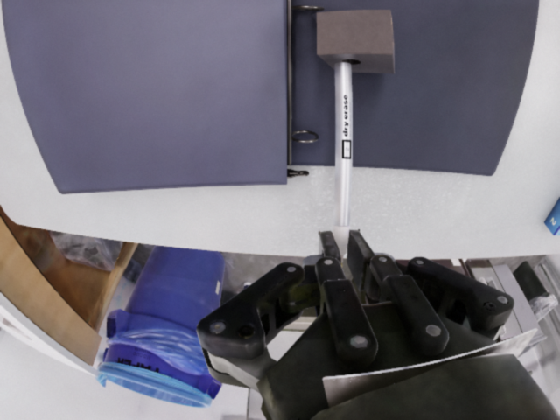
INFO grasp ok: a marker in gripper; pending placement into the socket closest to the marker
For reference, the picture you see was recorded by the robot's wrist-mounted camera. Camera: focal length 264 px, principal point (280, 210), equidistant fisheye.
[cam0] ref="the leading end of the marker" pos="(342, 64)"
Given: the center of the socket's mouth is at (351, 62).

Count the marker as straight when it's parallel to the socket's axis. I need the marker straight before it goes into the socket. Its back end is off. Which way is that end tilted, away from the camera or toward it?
Toward the camera.

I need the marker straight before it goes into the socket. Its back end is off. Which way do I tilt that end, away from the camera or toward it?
Away from the camera.

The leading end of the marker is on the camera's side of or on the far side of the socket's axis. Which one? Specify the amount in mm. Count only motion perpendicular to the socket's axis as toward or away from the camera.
Can't tell exactly from this view: probably between 11.0 mm to the camera's side and 0.0 mm. I'd look again from closer, or from another side.

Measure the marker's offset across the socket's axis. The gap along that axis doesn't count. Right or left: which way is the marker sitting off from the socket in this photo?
left

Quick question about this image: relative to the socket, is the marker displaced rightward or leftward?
It's displaced leftward.

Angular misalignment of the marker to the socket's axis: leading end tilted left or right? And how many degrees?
2 deg left

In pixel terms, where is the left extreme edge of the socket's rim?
(341, 61)

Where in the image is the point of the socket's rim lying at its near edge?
(351, 59)

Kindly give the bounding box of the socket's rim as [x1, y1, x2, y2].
[341, 59, 361, 64]

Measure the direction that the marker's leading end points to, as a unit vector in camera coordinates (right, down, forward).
[0.00, -0.98, -0.20]

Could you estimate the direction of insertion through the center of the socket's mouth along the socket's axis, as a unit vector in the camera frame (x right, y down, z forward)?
[0.01, -0.95, -0.30]

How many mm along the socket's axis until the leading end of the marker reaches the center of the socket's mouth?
2.2 mm

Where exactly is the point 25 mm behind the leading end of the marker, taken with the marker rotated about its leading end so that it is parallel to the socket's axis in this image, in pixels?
(342, 103)

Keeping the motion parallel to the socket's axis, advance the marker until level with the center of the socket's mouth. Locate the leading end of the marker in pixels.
(342, 60)
